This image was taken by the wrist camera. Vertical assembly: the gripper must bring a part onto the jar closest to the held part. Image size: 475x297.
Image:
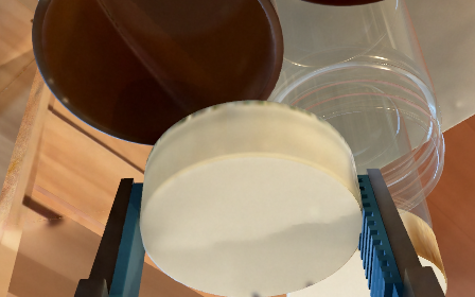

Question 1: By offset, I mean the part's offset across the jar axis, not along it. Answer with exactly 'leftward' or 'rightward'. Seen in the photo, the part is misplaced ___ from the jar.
leftward
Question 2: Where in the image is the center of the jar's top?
(356, 173)
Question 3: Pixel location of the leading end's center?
(249, 180)
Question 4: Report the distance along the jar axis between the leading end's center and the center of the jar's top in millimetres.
15 mm
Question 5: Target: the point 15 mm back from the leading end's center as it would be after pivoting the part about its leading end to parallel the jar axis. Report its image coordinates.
(251, 219)
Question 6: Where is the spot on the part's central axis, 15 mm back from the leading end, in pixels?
(251, 219)
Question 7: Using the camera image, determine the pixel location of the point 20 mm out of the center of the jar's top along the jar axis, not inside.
(365, 220)
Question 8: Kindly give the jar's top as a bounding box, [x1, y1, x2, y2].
[269, 107, 444, 228]
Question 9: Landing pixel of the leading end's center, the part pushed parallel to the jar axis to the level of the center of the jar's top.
(248, 146)
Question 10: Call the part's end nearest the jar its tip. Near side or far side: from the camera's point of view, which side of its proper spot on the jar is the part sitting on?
Near side
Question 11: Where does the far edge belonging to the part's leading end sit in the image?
(263, 244)
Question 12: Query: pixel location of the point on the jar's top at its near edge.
(353, 107)
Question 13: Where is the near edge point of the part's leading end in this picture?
(233, 100)
